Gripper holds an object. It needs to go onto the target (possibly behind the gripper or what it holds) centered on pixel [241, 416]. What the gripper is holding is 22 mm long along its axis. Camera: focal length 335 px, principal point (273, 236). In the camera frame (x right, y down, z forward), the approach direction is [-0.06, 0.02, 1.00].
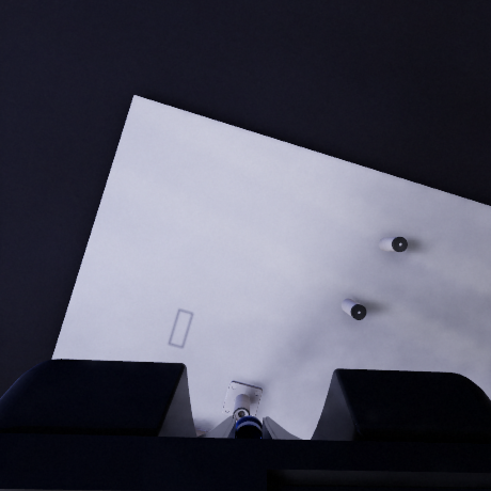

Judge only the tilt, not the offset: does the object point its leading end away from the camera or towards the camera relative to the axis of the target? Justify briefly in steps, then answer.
If it were straight, the object would be seen about 29° from end-on
It's seen about 13° from end-on
Its back end leans 29 - 13 = 16° towards the camera, so its leading end points away from the camera
=> away

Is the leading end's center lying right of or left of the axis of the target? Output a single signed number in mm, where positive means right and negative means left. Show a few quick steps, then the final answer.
Leading end at (248, 432), target at (241, 416)
Gap along the axis ≈ 12.9 mm
Pushed straight on, it lands at (248, 417)
Its miss has a component of 7.4 px right
Scale that way ≈ 2.07 px/mm
Offset = 7.4 / 2.07 = 3.6 mm
=> +3.6

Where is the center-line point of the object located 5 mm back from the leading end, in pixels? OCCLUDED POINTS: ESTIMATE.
(248, 435)

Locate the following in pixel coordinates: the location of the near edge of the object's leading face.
(249, 415)

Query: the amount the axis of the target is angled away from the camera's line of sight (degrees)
27

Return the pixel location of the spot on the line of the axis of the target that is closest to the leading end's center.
(240, 431)
